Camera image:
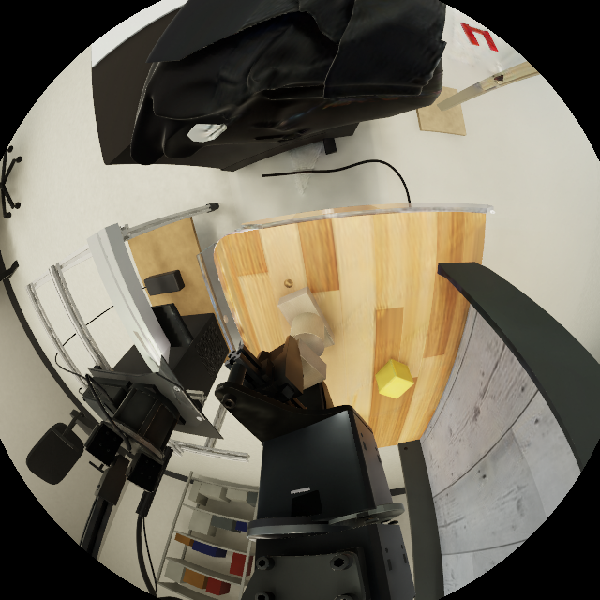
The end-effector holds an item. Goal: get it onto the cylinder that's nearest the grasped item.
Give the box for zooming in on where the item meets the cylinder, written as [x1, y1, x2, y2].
[250, 300, 350, 400]
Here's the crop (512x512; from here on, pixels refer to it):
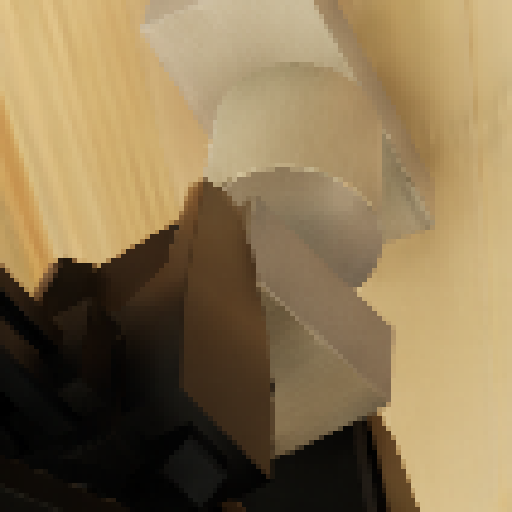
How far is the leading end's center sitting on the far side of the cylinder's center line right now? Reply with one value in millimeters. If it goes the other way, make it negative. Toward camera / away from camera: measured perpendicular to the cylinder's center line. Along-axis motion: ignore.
-4.7
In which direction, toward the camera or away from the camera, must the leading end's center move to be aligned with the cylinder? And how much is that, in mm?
4.7 mm away
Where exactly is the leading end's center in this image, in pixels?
(242, 312)
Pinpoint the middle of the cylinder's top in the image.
(287, 242)
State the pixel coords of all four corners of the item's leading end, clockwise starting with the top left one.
(89, 291), (255, 191), (397, 328), (230, 412)
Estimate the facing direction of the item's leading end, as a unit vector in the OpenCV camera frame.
[0.11, -0.47, 0.88]
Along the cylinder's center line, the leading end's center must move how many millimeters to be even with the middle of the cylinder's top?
21.6 mm
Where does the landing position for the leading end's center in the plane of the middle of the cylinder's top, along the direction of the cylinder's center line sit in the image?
(255, 215)
